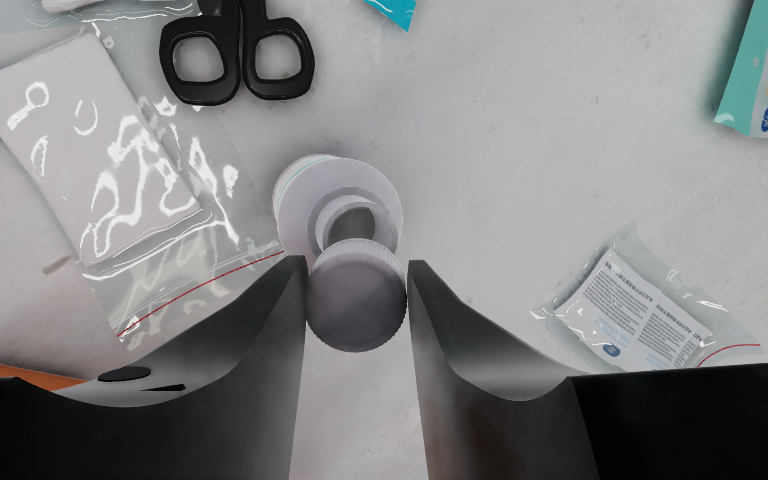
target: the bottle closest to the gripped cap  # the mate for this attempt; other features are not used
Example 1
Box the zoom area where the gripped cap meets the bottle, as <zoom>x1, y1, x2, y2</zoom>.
<zoom>200, 140, 490, 430</zoom>
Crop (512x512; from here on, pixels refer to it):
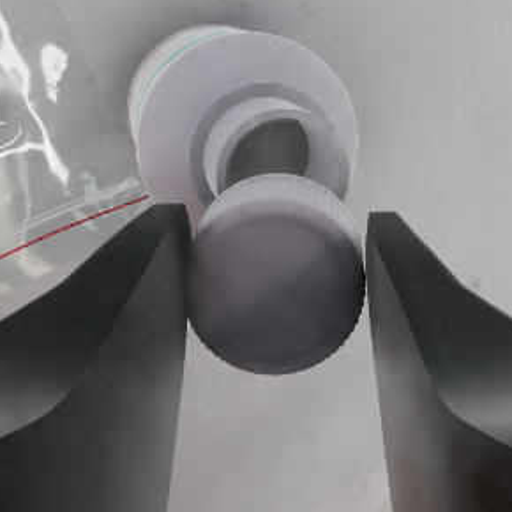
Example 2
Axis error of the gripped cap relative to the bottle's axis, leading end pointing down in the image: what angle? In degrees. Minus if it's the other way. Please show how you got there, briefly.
Leading end at [277, 256]
20 mm back along its center line: [273, 289]
If it were straight, that would be at [302, 290]
The difference has a component of 1.8 px up in the image
At about 6.57 px/mm, that's 1.8 / 6.57 = 0.3 mm
Its tail end leans asin(0.3 / 20) = 1° that way, so its leading end points down in the image
Answer: 1
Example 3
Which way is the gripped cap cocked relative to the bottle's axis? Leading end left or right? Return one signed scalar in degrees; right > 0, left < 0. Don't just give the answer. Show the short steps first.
Leading end at [277, 256]
20 mm back along its center line: [273, 289]
If it were straight, that would be at [302, 290]
The difference has a component of 28.6 px left
At about 6.71 px/mm, that's 28.6 / 6.71 = 4.3 mm
Its tail end leans asin(4.3 / 20) = 12° that way, so its leading end points right
Answer: 12
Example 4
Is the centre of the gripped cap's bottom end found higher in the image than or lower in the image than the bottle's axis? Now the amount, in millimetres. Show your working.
Leading end at [277, 256], bottle at [283, 176]
Gap along the axis ≈ 3.2 mm
Pushed straight on, it lands at [274, 251]
Its miss has a component of 74.7 px down in the image
Scale that way ≈ 5.8 px/mm
Offset = 74.7 / 5.8 = 12.9 mm
Answer: Lower, 12.9 mm
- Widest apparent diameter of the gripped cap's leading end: 169 px
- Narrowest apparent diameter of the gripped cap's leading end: 163 px
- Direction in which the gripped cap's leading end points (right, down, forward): [-0.01, -0.17, 0.99]
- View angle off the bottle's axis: 15°
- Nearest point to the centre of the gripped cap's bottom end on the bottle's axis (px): [287, 179]
